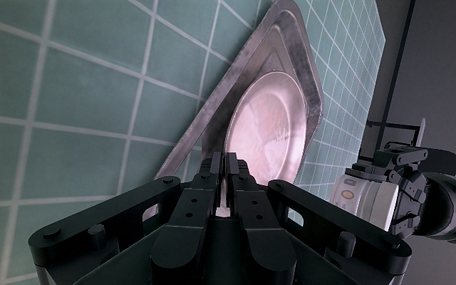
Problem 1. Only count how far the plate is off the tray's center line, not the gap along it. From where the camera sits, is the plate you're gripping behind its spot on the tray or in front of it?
In front
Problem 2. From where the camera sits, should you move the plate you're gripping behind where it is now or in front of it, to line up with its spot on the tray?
Behind
